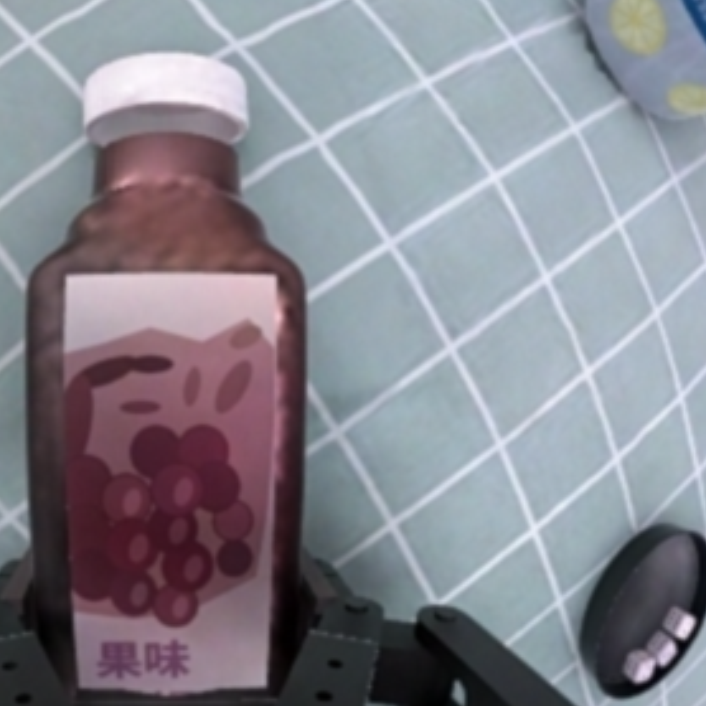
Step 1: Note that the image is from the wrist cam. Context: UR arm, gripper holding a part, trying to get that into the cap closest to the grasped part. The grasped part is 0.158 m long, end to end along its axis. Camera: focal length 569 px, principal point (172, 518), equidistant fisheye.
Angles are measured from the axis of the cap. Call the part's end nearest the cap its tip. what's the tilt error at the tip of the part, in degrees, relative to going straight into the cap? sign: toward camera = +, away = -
-9°
